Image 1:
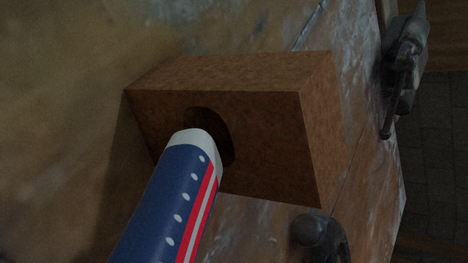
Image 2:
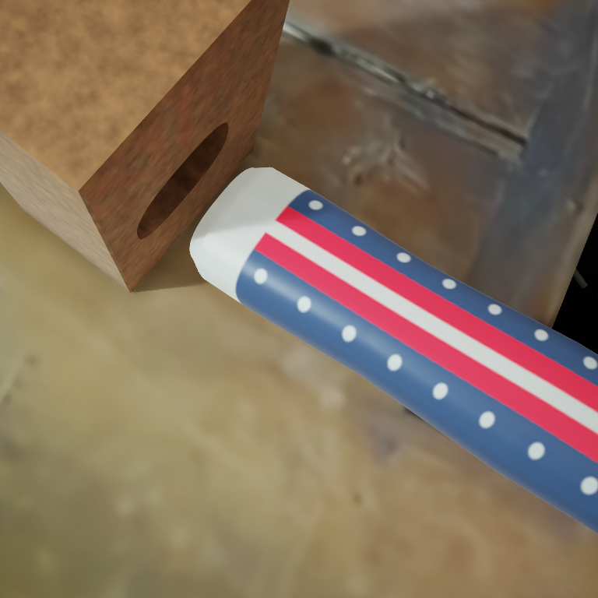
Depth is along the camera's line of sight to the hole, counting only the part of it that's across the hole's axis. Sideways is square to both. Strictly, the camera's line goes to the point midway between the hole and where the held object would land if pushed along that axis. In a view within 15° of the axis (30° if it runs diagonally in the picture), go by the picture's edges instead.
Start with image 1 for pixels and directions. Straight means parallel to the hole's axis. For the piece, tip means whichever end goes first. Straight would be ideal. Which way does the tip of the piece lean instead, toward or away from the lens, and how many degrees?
Away from the lens, 16°

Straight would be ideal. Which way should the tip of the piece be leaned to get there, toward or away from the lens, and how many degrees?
Toward the lens, 16°

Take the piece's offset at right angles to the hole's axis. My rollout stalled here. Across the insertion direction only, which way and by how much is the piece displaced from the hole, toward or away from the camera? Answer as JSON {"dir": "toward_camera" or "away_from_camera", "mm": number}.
{"dir": "toward_camera", "mm": 3.5}

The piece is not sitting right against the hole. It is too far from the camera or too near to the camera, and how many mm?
Too near to the camera, by 3.5 mm.

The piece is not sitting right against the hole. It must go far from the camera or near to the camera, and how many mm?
Far from the camera, by 3.5 mm.

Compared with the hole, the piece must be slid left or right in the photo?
Left

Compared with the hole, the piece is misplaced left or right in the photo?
Right

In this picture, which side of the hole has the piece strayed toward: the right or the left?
It has strayed toward the right.

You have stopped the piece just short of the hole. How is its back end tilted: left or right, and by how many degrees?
Right, 13°
